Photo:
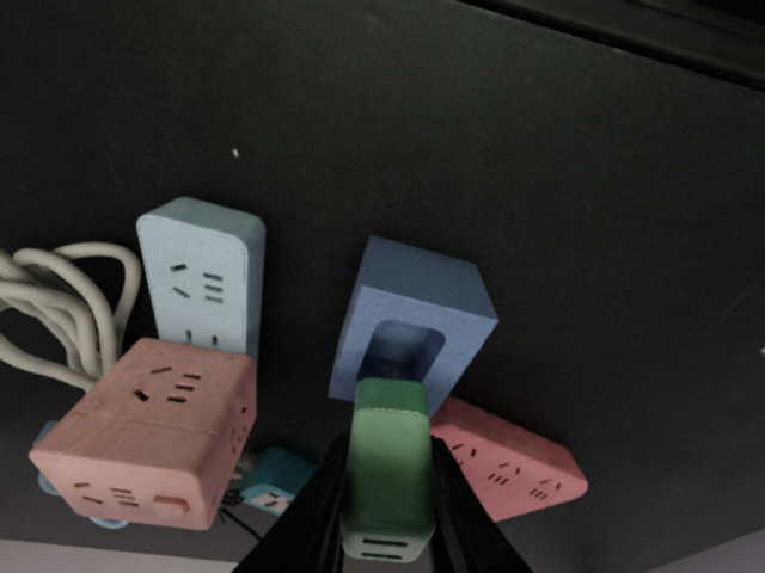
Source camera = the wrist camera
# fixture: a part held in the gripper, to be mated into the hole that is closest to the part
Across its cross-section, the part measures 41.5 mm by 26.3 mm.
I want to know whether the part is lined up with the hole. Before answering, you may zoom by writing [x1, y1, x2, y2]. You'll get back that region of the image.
[150, 213, 510, 573]
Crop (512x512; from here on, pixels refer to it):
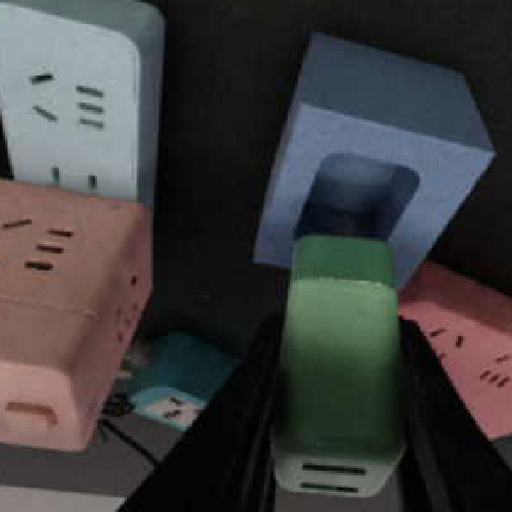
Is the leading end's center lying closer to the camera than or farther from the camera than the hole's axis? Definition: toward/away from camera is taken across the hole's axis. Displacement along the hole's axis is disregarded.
farther
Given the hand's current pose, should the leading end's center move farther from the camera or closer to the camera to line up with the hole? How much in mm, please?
4.8 mm closer
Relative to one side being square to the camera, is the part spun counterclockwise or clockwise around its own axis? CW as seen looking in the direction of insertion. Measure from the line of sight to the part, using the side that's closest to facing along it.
clockwise
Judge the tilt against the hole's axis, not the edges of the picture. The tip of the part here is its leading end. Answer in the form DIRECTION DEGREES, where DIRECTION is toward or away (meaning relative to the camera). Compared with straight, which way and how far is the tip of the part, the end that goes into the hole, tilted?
toward 4
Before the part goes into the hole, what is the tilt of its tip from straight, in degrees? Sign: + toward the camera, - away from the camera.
+4°
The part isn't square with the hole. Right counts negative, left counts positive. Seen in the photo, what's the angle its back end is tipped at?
2°
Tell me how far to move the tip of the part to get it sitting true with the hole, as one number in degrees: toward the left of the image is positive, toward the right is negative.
2°
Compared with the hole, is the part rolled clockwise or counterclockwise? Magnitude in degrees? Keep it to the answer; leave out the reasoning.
13° counterclockwise
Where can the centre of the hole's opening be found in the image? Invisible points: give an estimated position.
[352, 211]
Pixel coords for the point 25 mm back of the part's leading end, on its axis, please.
[339, 306]
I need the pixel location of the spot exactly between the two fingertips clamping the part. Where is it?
[339, 335]
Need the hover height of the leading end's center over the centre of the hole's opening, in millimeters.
2.8
